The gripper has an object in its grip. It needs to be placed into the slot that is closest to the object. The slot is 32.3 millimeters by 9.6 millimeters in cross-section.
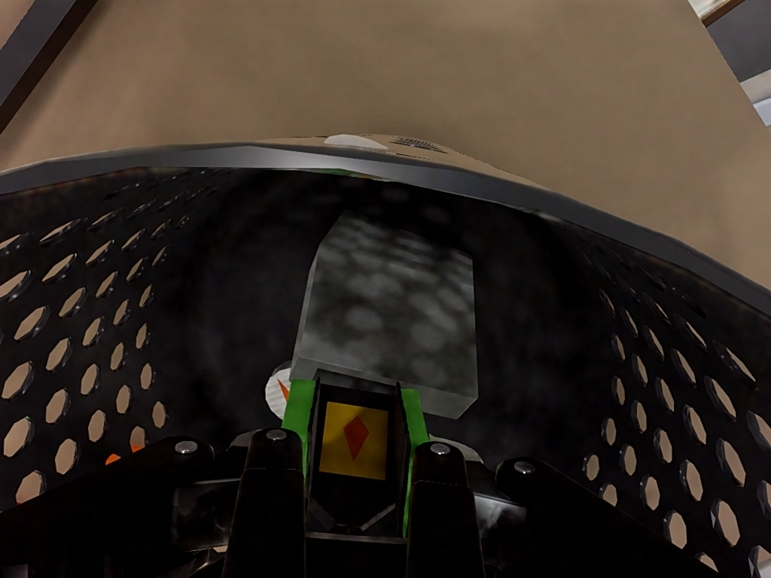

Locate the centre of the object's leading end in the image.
(357, 395)
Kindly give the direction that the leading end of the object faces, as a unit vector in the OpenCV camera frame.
[0.04, -0.76, 0.65]
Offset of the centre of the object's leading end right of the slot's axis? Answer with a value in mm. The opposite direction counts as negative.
-1
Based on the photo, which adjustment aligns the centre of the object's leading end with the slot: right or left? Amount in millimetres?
right, 1 mm
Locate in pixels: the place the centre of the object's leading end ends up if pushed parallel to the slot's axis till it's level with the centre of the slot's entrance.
(359, 369)
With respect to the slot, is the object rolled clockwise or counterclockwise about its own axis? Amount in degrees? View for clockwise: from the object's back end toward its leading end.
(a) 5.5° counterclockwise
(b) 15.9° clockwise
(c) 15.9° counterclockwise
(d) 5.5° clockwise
a
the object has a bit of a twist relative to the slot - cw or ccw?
ccw
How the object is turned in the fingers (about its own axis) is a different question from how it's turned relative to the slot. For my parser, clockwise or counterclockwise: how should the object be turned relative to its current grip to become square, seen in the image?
counterclockwise
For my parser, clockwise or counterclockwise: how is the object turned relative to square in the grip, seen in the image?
clockwise
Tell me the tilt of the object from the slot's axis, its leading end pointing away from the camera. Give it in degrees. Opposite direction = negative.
1.0
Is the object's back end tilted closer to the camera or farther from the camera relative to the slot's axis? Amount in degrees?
closer, 1.0°
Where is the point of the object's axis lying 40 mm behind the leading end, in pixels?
(346, 524)
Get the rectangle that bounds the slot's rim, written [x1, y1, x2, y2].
[311, 368, 409, 401]
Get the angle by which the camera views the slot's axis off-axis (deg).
59.9°
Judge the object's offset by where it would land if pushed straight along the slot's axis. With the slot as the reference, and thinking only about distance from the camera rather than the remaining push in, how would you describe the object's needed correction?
Further from the camera
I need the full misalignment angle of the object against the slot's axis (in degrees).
1.5°
